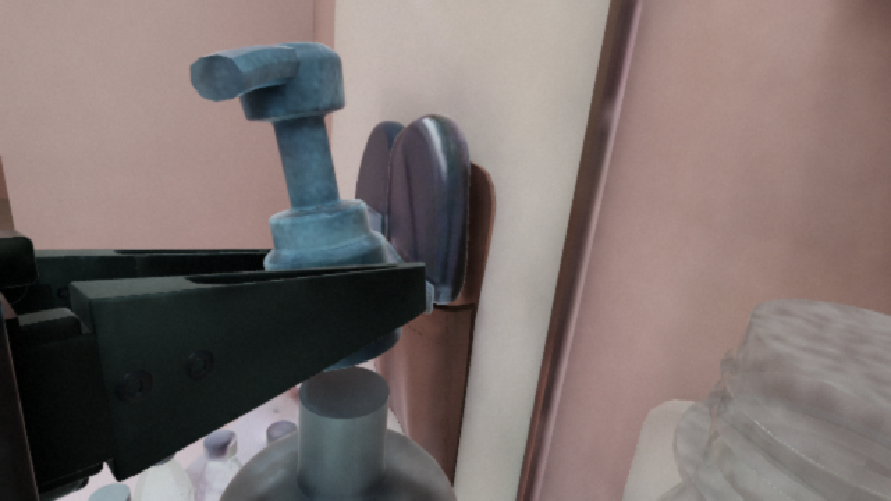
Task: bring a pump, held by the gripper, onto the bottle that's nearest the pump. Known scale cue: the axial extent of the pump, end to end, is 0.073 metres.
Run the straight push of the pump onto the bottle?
Not yet. Tilt the pump's top 13 degrees right and 8 degrees towards the camera, pivoting on its lower end. Shift the pump 0.5 mm towards the camera. Then slide it straight on.
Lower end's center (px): [345, 344]
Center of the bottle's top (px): [344, 390]
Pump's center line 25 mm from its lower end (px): [326, 250]
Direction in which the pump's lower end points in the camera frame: [0.14, 0.96, 0.25]
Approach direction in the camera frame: [-0.10, 0.93, 0.35]
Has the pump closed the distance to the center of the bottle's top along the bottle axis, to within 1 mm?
No
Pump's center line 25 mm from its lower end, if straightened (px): [348, 253]
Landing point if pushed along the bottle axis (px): [343, 389]
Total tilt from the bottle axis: 15 degrees
